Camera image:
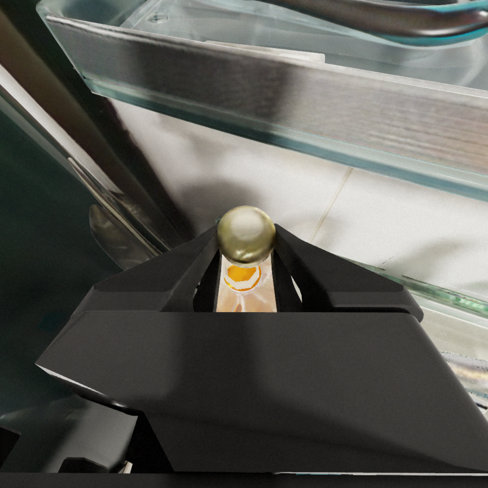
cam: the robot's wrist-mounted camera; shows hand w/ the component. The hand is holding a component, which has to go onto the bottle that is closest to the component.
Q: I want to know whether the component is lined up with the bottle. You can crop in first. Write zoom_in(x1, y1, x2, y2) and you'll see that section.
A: zoom_in(190, 190, 320, 320)
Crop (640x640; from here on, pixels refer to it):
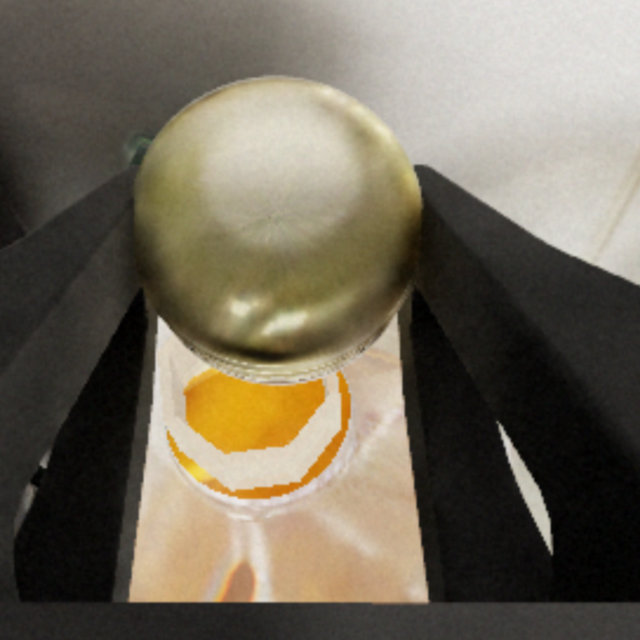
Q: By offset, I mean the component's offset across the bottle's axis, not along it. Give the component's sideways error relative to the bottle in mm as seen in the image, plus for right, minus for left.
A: +6 mm
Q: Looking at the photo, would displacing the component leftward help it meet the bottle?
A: Yes
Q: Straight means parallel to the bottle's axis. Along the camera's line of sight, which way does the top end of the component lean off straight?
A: Toward the camera
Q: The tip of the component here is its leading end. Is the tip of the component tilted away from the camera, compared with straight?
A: Yes
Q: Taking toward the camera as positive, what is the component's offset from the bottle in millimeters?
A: -6 mm
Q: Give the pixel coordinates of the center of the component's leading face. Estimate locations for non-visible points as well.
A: (278, 254)
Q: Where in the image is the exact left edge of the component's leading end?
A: (149, 276)
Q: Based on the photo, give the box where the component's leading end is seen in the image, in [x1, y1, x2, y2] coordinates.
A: [148, 128, 408, 384]
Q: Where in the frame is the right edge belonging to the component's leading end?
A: (406, 232)
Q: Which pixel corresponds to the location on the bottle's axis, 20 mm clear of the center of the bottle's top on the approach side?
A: (234, 314)
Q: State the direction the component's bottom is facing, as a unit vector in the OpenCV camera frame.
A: [0.00, 0.16, 0.99]
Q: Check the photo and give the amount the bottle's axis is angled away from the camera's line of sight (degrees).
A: 18.4°
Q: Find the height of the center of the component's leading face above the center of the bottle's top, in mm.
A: 19 mm
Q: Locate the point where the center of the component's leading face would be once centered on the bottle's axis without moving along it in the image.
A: (235, 316)
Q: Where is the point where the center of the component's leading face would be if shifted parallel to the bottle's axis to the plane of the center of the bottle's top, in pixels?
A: (285, 316)
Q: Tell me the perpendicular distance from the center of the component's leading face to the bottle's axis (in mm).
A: 9 mm
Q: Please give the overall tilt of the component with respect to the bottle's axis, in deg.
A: 14.6°
